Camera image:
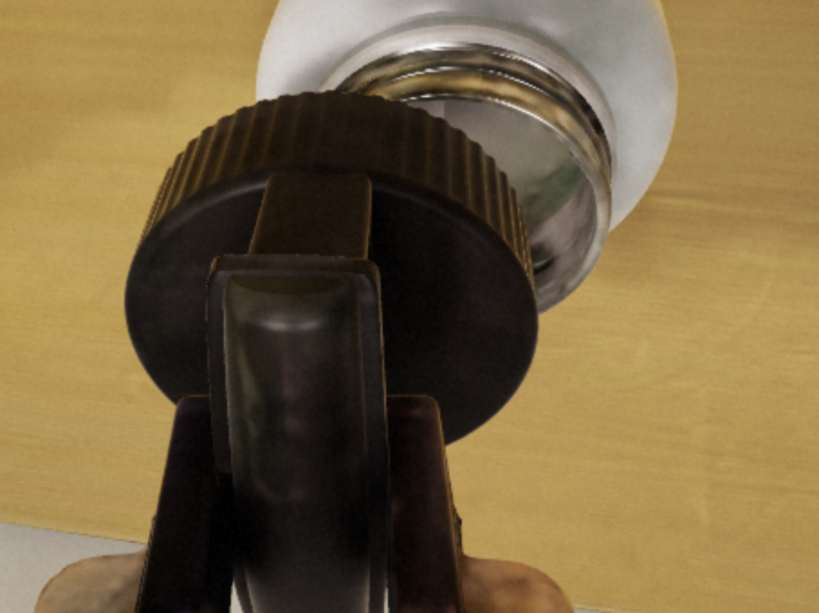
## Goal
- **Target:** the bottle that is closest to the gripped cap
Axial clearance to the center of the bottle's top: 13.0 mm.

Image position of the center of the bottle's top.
[447, 225]

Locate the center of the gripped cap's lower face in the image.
[336, 250]

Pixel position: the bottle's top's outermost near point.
[477, 92]

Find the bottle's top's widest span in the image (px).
311

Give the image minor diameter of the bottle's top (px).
241

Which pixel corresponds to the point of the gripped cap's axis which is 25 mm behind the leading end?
[326, 350]

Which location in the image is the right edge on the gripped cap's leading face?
[523, 272]

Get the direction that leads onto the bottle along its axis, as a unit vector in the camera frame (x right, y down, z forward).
[0.18, -0.65, 0.74]

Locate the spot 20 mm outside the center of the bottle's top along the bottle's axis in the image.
[440, 296]

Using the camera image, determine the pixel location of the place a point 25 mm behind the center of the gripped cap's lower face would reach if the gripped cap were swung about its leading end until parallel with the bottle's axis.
[312, 349]

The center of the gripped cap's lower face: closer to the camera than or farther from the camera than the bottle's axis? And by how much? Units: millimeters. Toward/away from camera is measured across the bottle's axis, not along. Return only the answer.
0.1 mm closer

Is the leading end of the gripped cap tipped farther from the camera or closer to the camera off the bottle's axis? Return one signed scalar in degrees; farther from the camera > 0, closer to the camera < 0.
0.7
